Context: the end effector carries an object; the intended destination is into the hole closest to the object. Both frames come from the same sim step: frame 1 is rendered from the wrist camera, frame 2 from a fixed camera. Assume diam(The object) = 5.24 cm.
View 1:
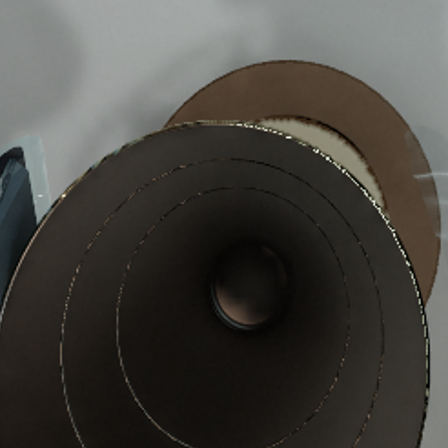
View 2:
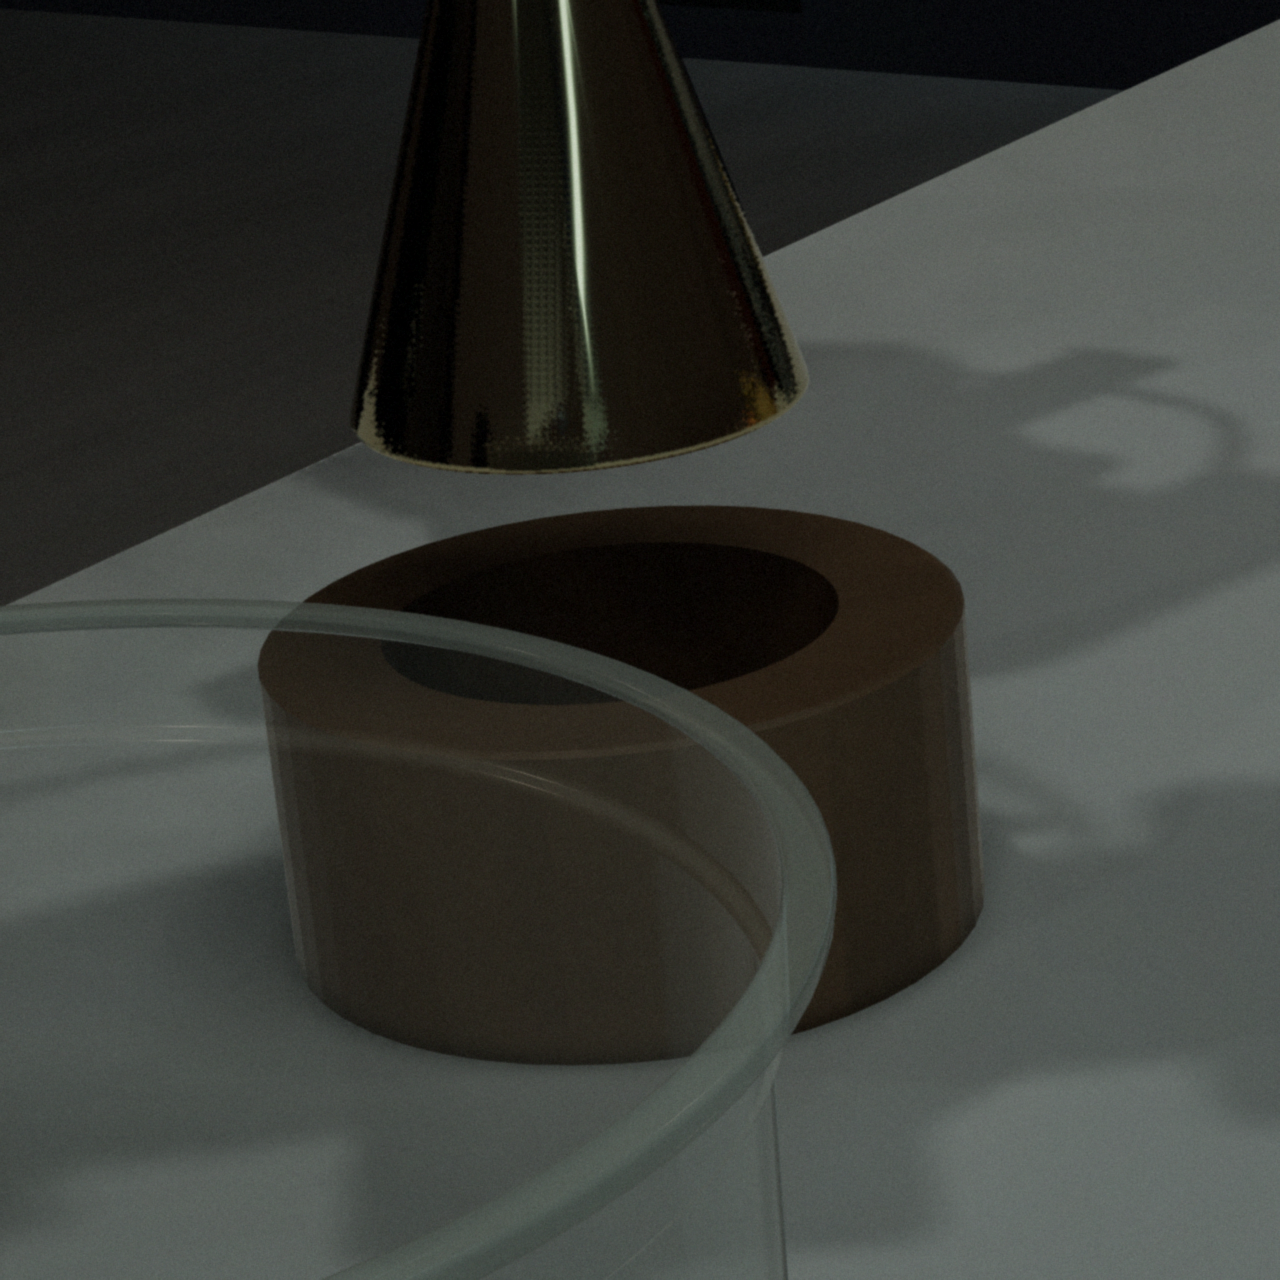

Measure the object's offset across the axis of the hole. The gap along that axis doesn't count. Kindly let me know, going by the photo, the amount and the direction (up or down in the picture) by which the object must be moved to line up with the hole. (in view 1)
Up, 0.8 mm
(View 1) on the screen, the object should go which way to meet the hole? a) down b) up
b
